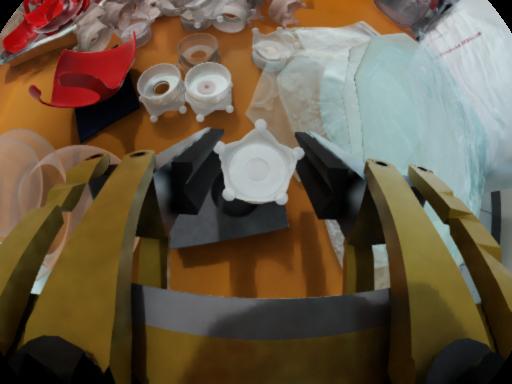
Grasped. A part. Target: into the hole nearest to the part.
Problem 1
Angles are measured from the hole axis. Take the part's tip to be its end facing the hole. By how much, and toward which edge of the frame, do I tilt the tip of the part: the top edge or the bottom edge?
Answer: 5° toward the top edge
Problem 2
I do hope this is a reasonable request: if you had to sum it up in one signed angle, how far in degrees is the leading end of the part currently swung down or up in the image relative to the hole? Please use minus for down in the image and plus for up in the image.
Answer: -5°
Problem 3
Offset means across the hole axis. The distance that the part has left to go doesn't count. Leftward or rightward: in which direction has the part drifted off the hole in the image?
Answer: Rightward
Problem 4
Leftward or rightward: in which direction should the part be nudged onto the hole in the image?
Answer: Leftward
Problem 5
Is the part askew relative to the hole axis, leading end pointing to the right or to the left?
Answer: right
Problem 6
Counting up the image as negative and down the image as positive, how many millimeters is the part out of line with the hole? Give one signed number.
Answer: -8.5 mm
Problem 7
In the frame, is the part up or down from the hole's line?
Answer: It's up from the line in the frame.
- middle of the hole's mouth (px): [238, 190]
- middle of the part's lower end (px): [257, 176]
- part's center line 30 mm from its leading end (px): [257, 161]
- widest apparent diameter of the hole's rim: 54 px
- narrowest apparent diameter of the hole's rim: 53 px
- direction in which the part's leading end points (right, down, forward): [-0.01, 0.21, 0.98]
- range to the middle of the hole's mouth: 15.0 cm
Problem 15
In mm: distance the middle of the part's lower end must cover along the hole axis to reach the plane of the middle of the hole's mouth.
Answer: Unclear when looking along the axis: roughly 5 to 21 mm. A look from the side would help.
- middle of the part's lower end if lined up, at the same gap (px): [239, 188]
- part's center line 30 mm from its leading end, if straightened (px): [266, 165]
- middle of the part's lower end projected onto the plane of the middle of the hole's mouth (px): [254, 179]
